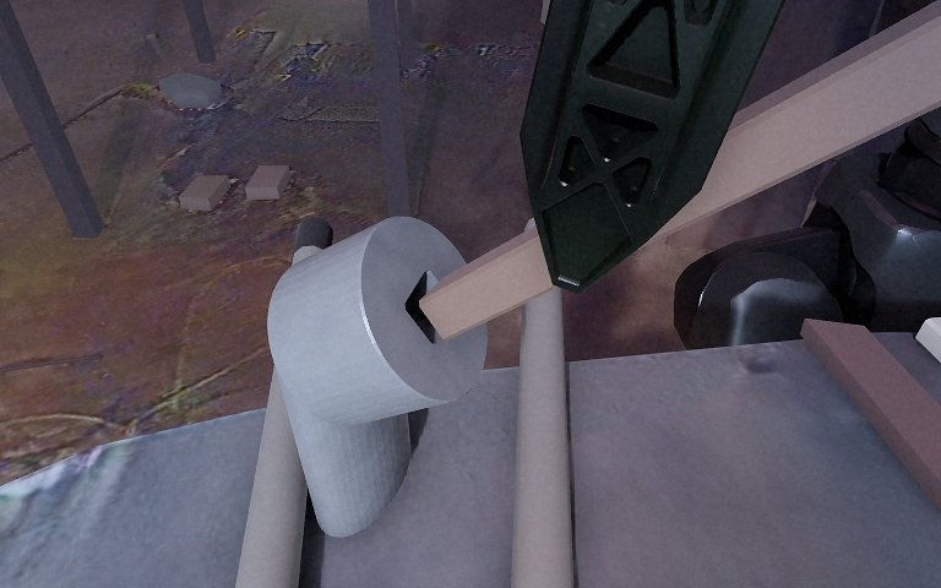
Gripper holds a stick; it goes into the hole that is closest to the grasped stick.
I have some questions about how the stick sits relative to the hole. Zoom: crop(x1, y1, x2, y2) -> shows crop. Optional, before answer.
crop(380, 230, 550, 400)
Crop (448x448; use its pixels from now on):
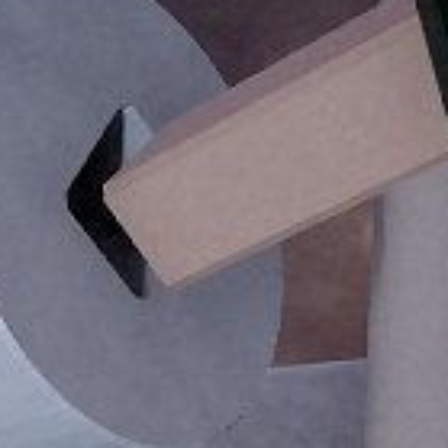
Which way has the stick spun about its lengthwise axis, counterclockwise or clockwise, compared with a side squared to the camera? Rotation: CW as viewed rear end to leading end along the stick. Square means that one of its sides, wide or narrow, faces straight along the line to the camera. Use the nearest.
counterclockwise
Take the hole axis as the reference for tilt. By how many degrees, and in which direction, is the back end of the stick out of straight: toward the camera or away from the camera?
3°, toward the camera
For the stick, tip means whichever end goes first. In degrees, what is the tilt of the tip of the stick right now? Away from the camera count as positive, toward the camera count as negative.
+3°
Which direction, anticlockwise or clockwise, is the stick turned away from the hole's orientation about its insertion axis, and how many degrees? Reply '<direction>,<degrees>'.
clockwise,11
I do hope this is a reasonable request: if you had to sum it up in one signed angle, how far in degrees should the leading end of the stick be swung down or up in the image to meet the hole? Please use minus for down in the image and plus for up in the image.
+6°
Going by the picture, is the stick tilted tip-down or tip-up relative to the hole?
tip-down
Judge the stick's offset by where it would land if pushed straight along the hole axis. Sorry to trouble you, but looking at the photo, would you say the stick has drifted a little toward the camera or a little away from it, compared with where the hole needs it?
away
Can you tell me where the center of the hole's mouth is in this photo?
[134, 199]
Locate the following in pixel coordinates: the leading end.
[171, 205]
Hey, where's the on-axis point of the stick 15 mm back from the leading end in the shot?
[298, 139]
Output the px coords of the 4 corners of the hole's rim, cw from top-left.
[125, 96], [200, 198], [143, 307], [60, 200]
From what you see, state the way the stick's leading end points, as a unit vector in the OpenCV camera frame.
[-0.72, 0.37, 0.59]
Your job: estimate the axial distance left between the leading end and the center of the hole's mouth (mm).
2.9
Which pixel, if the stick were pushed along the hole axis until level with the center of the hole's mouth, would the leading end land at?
[146, 213]
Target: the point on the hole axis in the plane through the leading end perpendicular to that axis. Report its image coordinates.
[159, 190]
